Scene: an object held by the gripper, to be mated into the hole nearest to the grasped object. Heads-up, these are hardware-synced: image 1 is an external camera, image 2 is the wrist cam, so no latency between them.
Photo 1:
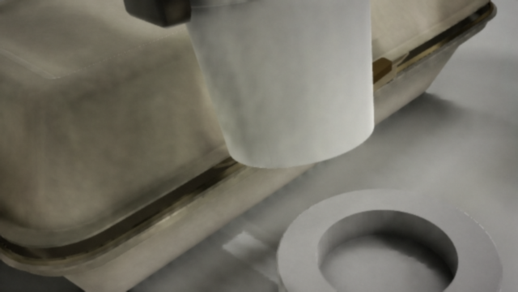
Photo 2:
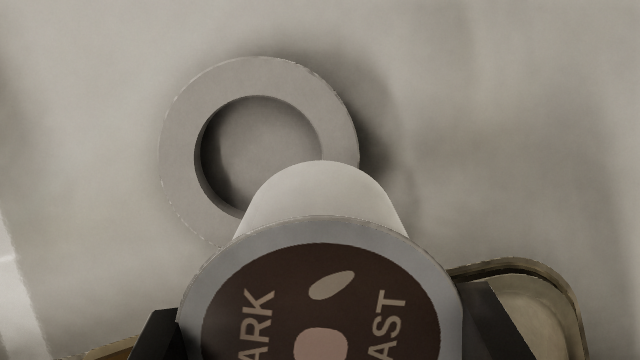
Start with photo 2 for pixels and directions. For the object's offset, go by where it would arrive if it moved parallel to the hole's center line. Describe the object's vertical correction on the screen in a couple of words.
Move it up
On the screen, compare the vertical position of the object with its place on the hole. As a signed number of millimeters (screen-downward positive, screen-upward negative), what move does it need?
-10.7 mm
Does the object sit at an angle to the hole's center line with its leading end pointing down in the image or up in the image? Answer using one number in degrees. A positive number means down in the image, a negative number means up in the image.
-12.7
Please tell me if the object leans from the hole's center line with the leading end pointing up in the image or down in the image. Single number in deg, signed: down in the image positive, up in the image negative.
-12.7
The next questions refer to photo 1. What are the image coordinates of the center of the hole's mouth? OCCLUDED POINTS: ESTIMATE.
(385, 253)
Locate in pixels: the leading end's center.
(300, 136)
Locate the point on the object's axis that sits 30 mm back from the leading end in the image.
(278, 17)
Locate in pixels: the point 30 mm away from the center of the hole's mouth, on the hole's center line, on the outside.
(387, 167)
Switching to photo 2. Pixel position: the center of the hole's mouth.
(258, 159)
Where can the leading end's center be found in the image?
(320, 229)
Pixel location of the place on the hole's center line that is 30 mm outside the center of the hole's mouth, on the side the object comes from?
(246, 177)
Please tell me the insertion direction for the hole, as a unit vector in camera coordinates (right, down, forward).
[0.00, -0.19, 0.98]
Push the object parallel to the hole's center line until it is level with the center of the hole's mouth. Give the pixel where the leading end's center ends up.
(320, 193)
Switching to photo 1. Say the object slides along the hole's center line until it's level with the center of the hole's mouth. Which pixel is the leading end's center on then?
(308, 259)
